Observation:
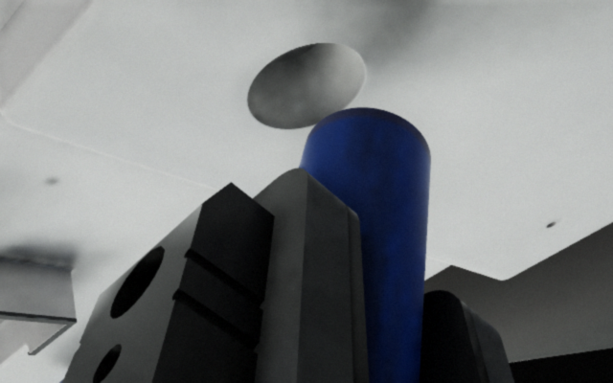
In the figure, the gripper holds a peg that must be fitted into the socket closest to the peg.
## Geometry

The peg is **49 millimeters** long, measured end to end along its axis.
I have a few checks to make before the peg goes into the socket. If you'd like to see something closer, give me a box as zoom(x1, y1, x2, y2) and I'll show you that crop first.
zoom(200, 0, 510, 310)
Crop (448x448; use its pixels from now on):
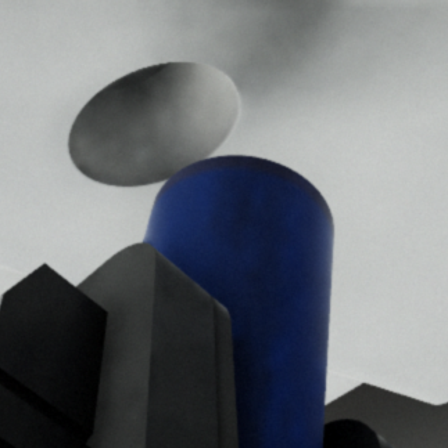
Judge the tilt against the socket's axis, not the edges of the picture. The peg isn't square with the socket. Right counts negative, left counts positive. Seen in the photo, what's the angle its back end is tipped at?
21°
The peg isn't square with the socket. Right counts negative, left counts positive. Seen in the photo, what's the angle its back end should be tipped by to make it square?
-21°
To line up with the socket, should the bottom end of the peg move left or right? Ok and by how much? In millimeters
3.9 mm left
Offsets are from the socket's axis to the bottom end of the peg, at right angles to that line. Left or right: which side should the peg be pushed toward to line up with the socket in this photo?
left
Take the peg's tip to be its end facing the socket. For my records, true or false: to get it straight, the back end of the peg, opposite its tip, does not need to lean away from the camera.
False
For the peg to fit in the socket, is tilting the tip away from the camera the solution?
No
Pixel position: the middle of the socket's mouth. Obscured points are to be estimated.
[155, 129]
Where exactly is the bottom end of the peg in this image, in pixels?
[241, 225]
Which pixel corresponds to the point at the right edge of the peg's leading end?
[332, 210]
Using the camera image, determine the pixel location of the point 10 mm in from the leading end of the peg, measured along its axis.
[228, 305]
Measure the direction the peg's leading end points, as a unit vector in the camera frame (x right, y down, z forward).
[0.17, -0.69, 0.71]
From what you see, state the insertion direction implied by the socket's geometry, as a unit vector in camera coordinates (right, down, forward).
[-0.29, -0.81, 0.50]
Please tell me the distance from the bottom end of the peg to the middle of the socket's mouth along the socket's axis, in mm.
13.0
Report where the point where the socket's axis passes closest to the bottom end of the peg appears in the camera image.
[198, 237]
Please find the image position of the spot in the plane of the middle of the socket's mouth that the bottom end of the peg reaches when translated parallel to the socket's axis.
[196, 119]
